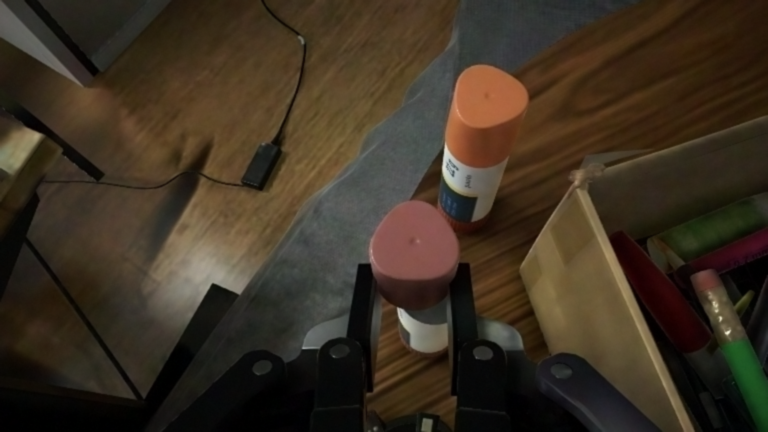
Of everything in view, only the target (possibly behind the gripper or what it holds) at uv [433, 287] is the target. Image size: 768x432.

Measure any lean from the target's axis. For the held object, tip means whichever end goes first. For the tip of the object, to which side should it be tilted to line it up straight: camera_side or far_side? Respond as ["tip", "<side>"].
["tip", "far_side"]

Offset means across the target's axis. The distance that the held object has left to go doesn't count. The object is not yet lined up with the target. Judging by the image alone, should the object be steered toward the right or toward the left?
Toward the right

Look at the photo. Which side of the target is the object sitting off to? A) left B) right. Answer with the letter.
A

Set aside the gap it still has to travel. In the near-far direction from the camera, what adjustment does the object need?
Move it nearer the camera.

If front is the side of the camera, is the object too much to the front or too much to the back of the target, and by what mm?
Too much to the back, 1 mm.

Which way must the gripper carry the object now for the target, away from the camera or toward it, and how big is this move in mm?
Toward the camera, 1 mm.
